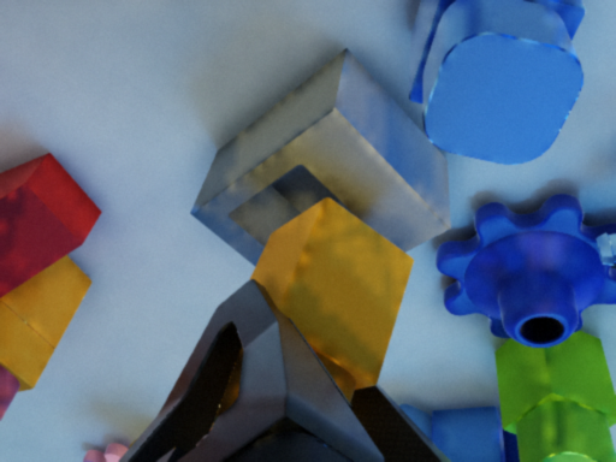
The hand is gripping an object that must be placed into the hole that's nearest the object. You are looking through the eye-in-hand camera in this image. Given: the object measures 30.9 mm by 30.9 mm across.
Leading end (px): [340, 246]
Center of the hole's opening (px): [299, 223]
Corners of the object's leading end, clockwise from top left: [270, 233], [327, 195], [416, 259], [350, 287]
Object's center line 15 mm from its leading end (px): [322, 290]
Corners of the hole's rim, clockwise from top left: [226, 214], [300, 162], [373, 231], [297, 274]
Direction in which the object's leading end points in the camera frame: [0.34, -0.77, 0.54]
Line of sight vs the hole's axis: 42°
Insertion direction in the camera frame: [0.14, -0.66, 0.74]
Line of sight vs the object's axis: 58°
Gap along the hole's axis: 13 mm
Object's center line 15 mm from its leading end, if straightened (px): [334, 284]
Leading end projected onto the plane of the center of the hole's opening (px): [344, 217]
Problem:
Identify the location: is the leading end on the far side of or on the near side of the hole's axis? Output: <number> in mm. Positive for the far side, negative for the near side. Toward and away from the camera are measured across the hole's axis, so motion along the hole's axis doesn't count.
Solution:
-6
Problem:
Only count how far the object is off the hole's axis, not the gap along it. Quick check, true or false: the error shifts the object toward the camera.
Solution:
True
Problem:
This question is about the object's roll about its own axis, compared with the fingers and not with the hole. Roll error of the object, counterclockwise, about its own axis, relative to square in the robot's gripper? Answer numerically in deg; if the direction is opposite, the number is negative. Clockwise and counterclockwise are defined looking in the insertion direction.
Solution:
10
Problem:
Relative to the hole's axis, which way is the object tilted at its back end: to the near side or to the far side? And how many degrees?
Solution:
14° to the far side
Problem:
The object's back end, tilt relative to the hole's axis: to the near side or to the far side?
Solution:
Far side
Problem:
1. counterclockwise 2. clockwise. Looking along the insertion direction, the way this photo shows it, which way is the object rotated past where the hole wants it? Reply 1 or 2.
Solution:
1
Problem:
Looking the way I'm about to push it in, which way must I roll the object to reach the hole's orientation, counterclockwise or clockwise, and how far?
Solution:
Clockwise, 10°.
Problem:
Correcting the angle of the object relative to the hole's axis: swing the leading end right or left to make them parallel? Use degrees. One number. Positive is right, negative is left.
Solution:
-10
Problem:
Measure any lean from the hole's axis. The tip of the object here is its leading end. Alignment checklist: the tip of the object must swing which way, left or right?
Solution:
left
